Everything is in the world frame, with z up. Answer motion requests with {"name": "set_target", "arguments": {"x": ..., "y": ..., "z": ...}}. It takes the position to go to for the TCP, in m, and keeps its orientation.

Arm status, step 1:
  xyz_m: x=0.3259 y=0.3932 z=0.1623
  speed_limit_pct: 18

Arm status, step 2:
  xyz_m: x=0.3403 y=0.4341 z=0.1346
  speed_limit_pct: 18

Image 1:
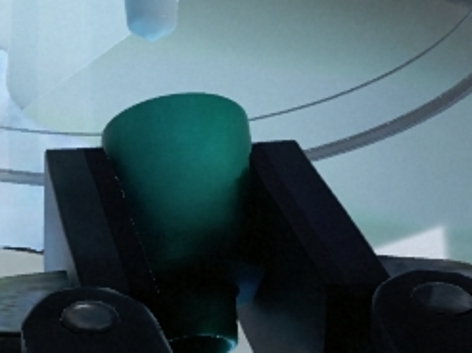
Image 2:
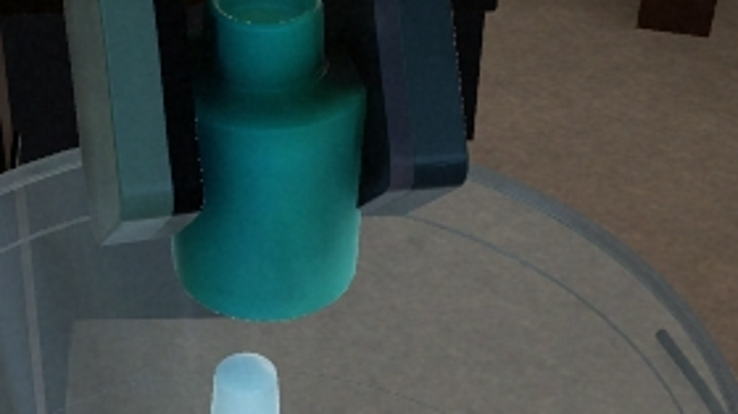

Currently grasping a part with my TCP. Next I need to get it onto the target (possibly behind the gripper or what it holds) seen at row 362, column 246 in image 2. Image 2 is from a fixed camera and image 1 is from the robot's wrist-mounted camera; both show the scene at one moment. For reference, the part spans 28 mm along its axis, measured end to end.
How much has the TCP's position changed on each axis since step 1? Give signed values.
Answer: x=0.0144 y=0.0409 z=-0.0277

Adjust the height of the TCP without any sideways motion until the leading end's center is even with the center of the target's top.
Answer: {"name": "set_target", "arguments": {"x": 0.3403, "y": 0.4341, "z": 0.1229}}

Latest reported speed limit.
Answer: 18%
